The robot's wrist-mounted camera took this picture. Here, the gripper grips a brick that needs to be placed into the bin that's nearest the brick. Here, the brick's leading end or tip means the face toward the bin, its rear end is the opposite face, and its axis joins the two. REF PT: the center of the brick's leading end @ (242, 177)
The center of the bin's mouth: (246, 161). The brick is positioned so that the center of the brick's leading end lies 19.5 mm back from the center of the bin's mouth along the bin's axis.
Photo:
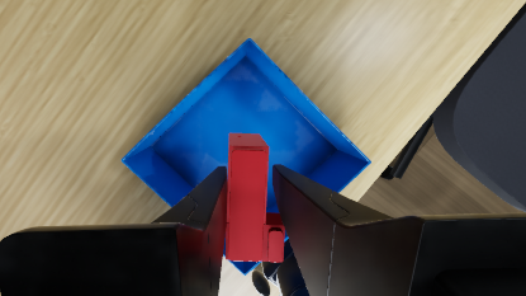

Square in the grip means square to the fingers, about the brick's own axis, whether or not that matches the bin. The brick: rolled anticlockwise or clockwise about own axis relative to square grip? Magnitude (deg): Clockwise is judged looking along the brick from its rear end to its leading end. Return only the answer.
3 deg clockwise

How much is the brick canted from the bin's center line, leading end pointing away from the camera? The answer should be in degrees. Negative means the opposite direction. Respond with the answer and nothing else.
-1

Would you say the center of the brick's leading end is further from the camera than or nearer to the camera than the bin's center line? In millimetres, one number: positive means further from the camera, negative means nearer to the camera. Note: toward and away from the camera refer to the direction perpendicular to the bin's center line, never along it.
2.2

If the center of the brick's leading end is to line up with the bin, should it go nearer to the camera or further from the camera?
Nearer

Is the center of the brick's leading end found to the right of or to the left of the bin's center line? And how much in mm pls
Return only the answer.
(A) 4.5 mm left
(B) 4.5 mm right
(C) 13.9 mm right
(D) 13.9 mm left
A

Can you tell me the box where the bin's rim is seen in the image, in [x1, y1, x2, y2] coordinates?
[123, 35, 369, 276]

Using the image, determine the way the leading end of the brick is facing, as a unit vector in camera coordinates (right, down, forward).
[0.01, -0.09, 1.00]

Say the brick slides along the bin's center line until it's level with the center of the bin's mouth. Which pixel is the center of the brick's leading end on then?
(240, 166)
